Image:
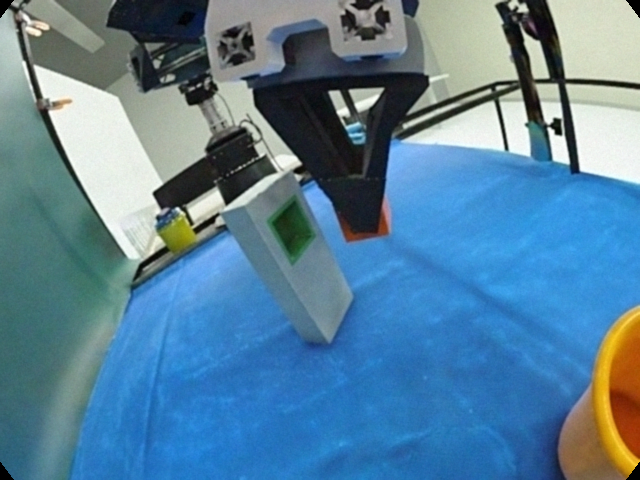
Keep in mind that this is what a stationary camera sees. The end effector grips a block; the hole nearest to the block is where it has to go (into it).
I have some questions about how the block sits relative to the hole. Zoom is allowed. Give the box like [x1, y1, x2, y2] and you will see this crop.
[250, 160, 440, 350]
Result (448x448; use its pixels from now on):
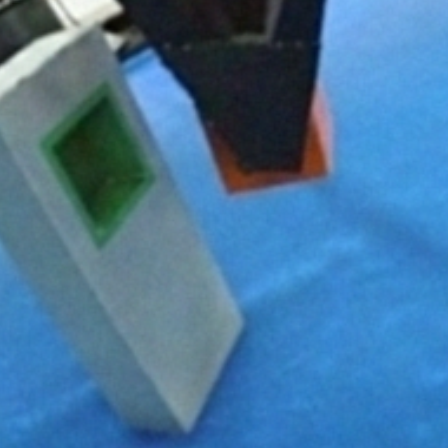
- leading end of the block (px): (218, 125)
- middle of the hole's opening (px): (103, 162)
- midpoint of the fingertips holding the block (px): (270, 119)
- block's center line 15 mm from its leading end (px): (278, 112)
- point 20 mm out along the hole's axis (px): (167, 152)
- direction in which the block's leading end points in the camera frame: [-0.91, 0.18, 0.38]
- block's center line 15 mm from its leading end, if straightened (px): (274, 116)
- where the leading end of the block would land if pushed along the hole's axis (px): (123, 143)

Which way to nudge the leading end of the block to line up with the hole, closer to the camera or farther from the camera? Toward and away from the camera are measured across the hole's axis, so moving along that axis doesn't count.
closer

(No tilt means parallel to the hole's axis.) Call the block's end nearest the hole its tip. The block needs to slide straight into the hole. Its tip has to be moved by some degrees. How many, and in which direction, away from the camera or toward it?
13 degrees, away from the camera.

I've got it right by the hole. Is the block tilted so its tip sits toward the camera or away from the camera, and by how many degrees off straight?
Tip toward the camera, 13°

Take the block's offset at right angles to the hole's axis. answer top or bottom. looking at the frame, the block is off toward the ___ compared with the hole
top

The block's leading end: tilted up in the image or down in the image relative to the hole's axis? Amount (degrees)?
3 degrees down

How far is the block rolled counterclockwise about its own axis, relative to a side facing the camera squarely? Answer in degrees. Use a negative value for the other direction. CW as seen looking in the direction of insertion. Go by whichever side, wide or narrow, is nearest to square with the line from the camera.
+24
